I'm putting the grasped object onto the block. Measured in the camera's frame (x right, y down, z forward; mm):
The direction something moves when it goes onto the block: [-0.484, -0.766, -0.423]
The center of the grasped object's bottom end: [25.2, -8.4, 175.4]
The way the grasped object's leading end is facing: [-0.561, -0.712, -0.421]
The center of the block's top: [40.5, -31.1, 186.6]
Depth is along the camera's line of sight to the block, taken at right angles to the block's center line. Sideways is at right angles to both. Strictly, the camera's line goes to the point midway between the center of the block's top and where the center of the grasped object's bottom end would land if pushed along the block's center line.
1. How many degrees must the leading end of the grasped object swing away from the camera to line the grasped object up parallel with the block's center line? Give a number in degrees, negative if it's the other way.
1.2
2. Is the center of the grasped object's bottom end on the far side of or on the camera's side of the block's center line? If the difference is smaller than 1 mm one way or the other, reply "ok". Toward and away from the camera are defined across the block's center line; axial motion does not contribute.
Camera's side
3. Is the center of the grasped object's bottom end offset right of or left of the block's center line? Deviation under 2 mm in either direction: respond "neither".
Left
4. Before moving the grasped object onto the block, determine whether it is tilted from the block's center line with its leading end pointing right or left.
Left
